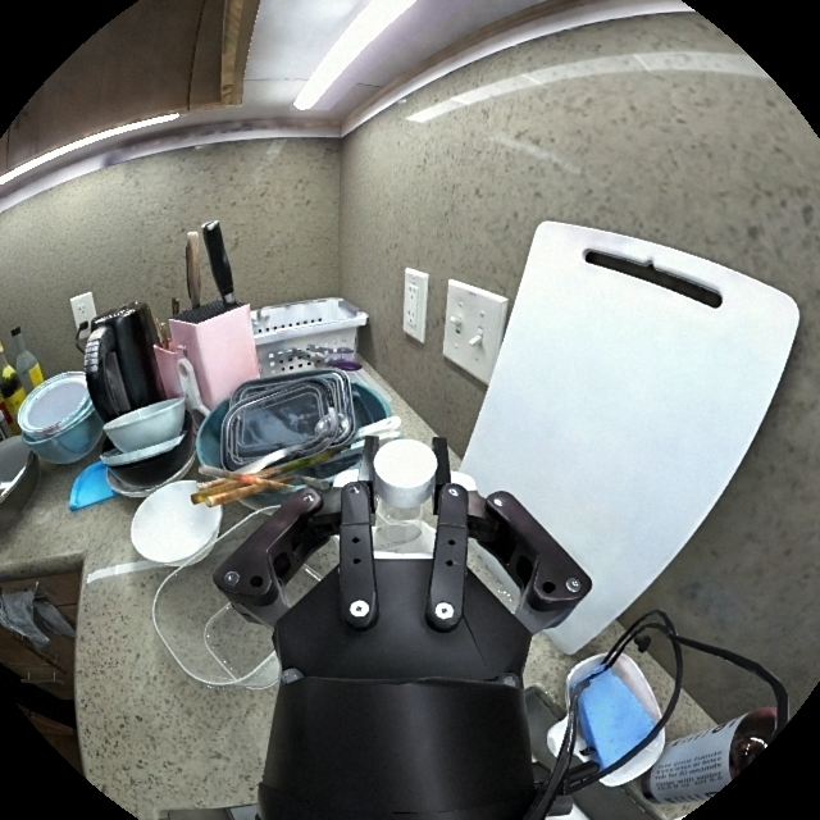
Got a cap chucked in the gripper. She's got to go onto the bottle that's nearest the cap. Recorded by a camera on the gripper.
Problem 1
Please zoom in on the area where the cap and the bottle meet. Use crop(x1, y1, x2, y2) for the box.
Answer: crop(360, 430, 490, 560)
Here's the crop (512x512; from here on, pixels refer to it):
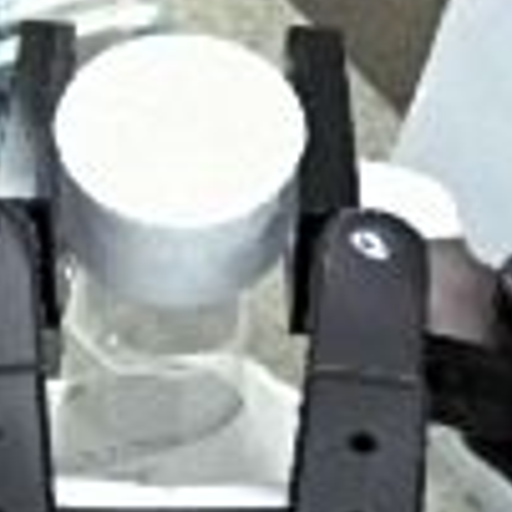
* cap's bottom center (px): (177, 206)
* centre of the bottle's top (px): (158, 305)
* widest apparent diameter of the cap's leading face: 236 px
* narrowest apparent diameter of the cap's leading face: 191 px
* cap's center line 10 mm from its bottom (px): (179, 159)
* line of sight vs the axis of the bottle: 41.2 degrees
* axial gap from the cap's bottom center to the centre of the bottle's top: 10.9 mm
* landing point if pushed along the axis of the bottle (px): (174, 263)
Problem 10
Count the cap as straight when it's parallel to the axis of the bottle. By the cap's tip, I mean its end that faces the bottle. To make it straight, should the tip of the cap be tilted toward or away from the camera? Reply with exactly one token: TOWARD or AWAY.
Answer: TOWARD
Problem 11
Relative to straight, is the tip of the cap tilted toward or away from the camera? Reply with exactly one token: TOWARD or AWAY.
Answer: AWAY
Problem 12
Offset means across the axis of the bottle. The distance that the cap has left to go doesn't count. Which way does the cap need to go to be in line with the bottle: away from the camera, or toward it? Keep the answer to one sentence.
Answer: It needs to go toward the camera.
